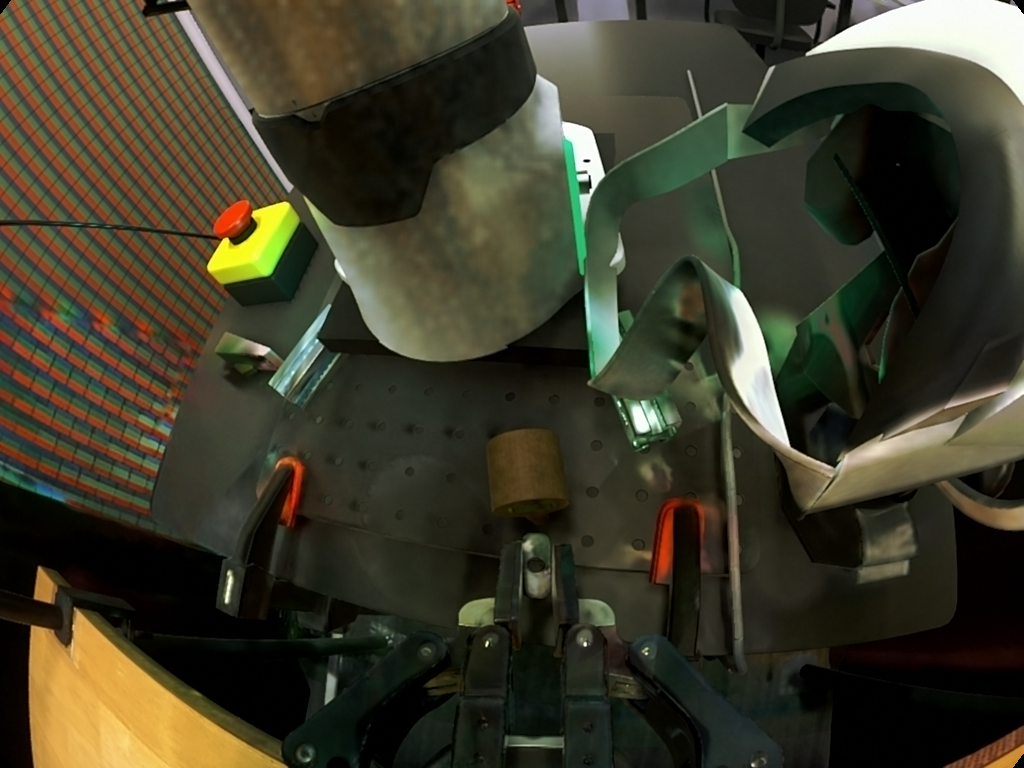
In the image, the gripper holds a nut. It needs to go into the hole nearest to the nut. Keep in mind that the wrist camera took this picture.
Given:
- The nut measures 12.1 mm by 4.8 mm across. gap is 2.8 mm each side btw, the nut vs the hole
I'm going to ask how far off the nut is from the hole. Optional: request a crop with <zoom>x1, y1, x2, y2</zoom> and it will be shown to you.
<zoom>440, 450, 620, 630</zoom>
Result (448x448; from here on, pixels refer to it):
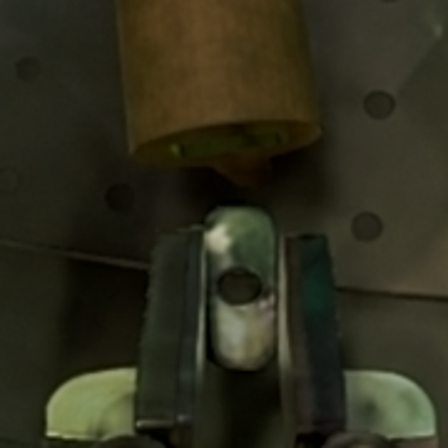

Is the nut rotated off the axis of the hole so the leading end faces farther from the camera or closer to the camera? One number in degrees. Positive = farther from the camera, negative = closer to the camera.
-2

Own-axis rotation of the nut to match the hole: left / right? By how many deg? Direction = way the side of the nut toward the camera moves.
left, 9°

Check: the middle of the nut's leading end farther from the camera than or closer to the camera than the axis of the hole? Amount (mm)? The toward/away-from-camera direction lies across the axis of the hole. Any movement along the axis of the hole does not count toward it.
closer, 3.7 mm

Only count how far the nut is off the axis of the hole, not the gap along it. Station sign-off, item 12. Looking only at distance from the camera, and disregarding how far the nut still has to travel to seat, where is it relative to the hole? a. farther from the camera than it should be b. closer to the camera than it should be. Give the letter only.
b

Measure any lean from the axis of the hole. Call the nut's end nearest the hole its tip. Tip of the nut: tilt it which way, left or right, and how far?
6° to the left

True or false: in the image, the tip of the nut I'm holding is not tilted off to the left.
True
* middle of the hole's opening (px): (227,145)
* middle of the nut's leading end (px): (238,207)
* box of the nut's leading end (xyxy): [205, 204, 271, 210]
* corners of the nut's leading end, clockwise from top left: (205,206), (271,204), (269,208), (205,210)
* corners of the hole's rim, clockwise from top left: (168,146), (276,130), (282,143), (180,158)
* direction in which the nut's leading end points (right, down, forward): [-0.01, -0.89, 0.45]

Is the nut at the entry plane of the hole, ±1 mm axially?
no
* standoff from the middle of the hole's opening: 11.3 mm
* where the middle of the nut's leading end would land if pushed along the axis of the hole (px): (229,139)
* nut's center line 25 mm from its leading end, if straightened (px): (257,362)
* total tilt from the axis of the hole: 6°
